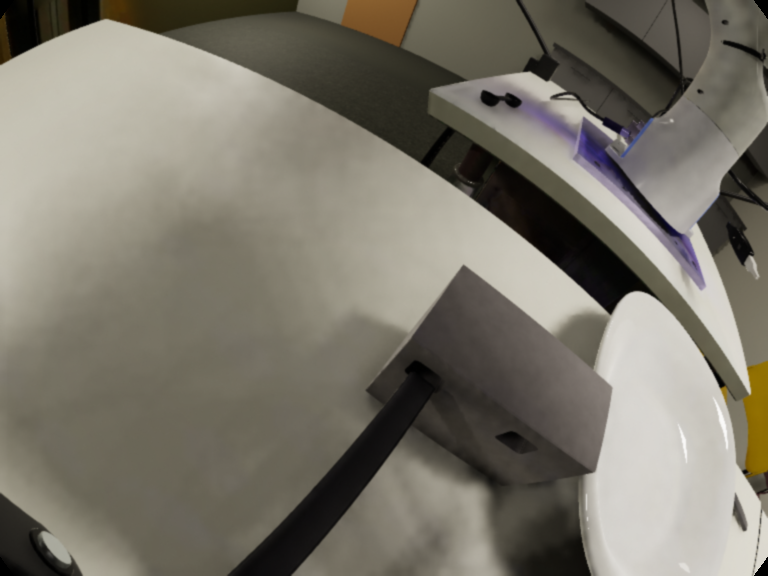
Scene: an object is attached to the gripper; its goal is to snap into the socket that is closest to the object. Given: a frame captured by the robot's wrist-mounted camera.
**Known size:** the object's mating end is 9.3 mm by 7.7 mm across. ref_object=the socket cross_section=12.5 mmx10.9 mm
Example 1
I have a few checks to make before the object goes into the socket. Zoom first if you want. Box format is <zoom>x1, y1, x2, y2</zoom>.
<zoom>320, 300, 480, 460</zoom>
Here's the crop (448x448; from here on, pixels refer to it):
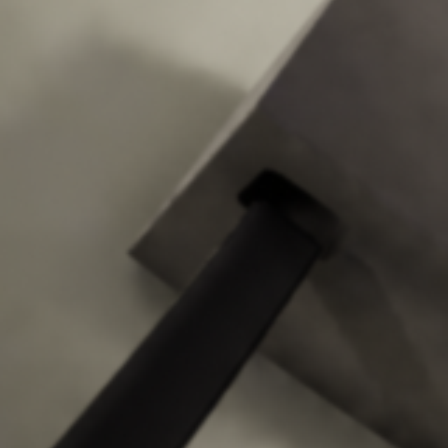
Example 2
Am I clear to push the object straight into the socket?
No. Tilt the object's back end 2° right, pivoting on its leading end. Turn it 6° clockwise, as seen from its back end. Move the object 1.9 mm to the far side. Then push it straight in.
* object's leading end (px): [284, 231]
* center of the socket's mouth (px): [296, 217]
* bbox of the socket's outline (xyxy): [233, 163, 365, 264]
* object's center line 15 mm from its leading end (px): [200, 342]
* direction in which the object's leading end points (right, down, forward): [0.58, -0.58, 0.57]
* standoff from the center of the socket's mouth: 3.3 mm
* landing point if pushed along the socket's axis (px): [299, 208]
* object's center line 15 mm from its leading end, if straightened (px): [206, 345]
